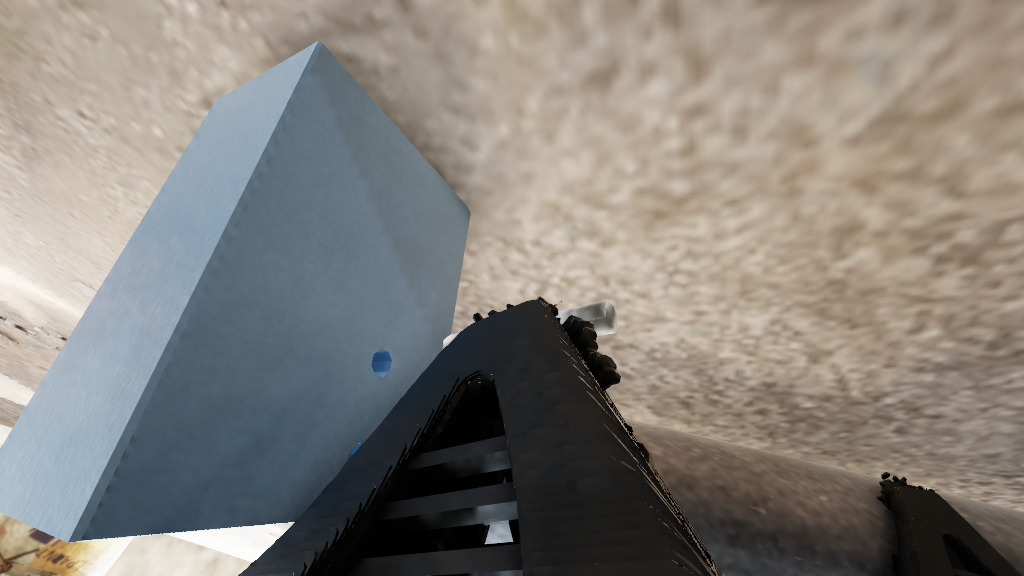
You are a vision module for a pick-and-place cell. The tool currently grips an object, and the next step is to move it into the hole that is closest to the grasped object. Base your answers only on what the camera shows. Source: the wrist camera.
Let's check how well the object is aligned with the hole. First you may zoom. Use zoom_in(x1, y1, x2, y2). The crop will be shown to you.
zoom_in(360, 290, 500, 430)
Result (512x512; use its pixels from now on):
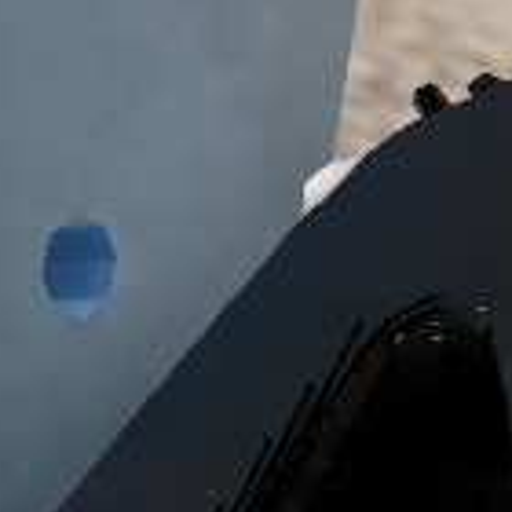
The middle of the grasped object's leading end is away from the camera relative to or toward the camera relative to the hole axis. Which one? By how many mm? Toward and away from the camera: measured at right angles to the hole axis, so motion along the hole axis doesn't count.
toward, 1 mm
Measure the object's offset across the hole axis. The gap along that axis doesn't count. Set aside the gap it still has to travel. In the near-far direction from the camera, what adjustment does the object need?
Move it farther from the camera.
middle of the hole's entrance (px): (80, 266)
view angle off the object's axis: 49°
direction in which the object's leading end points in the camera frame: [-0.84, 0.23, 0.49]
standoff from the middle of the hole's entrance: 17 mm
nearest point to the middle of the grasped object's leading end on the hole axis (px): (338, 257)
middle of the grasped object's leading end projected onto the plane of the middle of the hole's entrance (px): (71, 227)
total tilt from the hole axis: 8°
